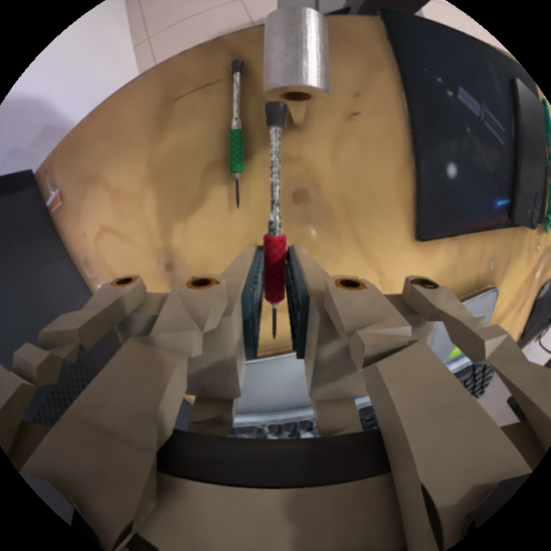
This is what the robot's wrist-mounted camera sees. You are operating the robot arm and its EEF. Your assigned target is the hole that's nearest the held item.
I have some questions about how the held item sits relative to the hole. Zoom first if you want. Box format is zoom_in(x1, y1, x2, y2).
zoom_in(230, 60, 350, 180)
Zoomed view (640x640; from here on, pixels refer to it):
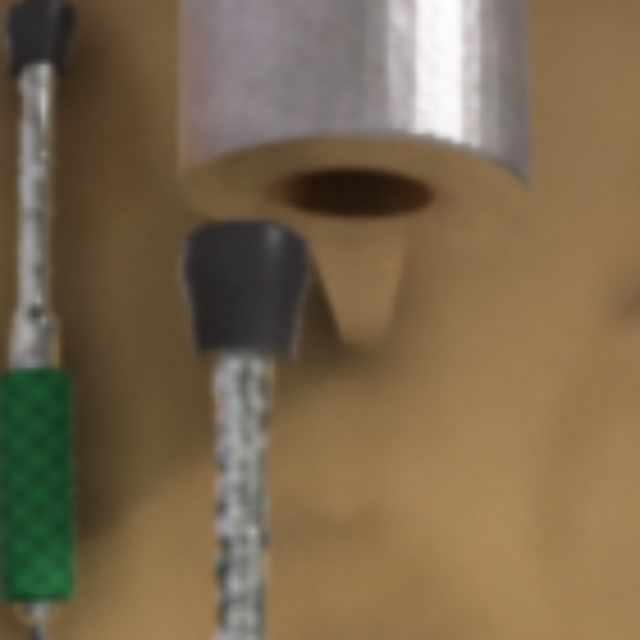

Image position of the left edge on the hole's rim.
(274, 193)

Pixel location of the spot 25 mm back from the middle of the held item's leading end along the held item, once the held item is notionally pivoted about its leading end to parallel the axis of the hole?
(242, 553)

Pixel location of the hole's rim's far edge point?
(351, 217)

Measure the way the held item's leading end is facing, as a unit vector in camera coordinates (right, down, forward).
[0.01, -0.91, -0.41]

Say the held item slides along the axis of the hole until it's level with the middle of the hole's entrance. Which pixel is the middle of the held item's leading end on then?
(245, 170)

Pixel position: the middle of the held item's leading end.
(245, 235)

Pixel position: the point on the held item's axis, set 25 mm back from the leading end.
(242, 552)

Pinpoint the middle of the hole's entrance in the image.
(355, 194)

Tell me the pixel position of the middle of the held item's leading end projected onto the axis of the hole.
(354, 257)

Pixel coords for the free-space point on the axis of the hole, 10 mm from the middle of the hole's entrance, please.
(354, 308)

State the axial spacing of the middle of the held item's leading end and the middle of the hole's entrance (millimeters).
5.6 mm

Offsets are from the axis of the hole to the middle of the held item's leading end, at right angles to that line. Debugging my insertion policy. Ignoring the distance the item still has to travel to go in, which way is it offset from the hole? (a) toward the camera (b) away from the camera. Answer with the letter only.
a

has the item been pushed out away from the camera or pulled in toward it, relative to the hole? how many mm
pulled in toward the camera, 5.6 mm

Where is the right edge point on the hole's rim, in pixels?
(434, 199)
